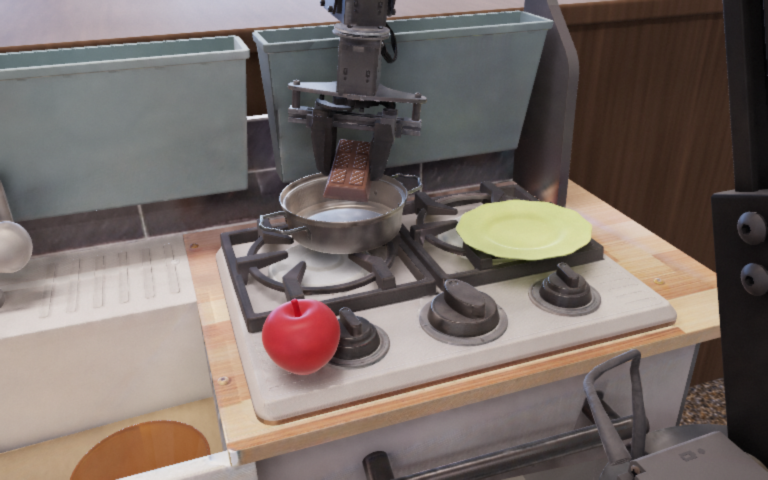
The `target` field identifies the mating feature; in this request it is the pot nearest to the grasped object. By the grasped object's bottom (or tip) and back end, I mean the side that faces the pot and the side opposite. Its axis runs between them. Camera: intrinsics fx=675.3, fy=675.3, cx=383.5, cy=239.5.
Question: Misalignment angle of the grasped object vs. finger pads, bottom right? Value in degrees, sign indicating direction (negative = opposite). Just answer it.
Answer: 0
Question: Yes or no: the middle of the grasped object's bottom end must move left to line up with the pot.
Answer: yes
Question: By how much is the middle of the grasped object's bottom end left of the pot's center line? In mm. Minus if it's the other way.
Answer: -6.5
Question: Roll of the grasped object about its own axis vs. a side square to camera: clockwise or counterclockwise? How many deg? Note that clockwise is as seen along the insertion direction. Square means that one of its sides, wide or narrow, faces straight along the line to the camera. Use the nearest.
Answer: 6° clockwise
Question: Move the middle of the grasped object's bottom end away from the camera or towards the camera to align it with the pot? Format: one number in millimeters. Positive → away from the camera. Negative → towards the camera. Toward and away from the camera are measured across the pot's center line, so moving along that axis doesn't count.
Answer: -9.4
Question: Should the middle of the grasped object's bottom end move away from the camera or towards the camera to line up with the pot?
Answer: towards
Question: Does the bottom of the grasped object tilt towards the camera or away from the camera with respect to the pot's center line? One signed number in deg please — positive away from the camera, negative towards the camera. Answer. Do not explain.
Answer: 13
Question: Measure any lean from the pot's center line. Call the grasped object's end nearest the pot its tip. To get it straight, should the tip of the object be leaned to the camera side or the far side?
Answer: Lean it 13° to the camera side.
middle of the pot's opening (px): [343, 194]
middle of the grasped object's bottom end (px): [351, 174]
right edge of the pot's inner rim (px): [406, 192]
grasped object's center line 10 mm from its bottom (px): [351, 163]
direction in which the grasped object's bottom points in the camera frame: [-0.06, 0.75, 0.65]
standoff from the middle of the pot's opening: 12.6 mm
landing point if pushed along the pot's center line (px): [351, 189]
